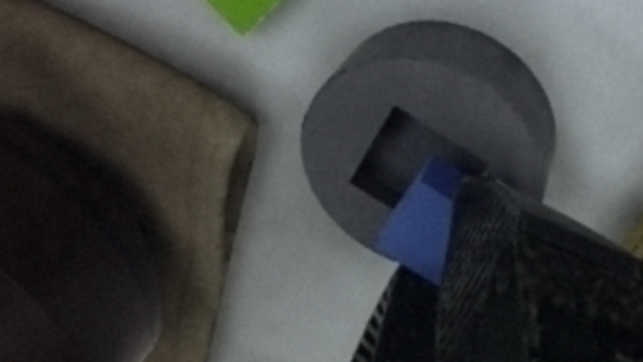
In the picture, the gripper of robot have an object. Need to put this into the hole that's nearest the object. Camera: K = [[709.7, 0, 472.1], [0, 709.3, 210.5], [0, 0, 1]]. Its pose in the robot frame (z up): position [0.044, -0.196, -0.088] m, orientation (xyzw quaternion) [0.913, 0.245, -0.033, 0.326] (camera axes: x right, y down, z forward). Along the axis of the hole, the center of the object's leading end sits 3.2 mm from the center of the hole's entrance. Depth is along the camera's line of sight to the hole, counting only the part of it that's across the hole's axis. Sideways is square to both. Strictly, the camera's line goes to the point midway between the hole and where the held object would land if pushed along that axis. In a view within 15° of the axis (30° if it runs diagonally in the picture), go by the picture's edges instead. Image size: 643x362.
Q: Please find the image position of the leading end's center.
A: (451,212)
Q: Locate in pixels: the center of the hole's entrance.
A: (418,175)
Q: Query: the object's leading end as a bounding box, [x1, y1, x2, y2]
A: [387, 152, 520, 267]
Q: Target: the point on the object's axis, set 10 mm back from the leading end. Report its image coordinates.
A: (442,237)
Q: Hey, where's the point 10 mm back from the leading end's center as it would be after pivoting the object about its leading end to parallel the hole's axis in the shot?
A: (441,238)
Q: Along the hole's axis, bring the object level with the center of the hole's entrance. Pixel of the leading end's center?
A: (455,205)
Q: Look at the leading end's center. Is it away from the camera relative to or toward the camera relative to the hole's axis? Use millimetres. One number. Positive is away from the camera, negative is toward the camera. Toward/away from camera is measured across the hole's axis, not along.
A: 4
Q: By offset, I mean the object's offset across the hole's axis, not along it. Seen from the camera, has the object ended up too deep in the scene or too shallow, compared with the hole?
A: Too deep
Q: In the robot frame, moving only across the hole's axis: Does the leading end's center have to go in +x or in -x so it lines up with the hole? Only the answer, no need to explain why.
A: -x
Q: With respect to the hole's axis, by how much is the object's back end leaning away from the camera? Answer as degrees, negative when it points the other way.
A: -1
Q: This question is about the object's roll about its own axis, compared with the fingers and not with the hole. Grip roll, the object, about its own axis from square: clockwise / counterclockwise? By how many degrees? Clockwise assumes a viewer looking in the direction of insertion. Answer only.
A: 1° clockwise
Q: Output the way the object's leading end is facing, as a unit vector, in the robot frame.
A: [-0.01, -0.02, -1.00]
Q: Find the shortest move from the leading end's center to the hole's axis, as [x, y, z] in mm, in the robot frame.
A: [-11.3, 2.9, 0.0]
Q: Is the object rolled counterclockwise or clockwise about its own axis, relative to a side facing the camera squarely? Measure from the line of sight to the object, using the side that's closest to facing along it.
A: Clockwise
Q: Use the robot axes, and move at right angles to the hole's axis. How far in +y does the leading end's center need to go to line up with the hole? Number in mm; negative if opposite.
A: 3
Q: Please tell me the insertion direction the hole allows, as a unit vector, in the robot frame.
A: [0.00, 0.00, -1.00]
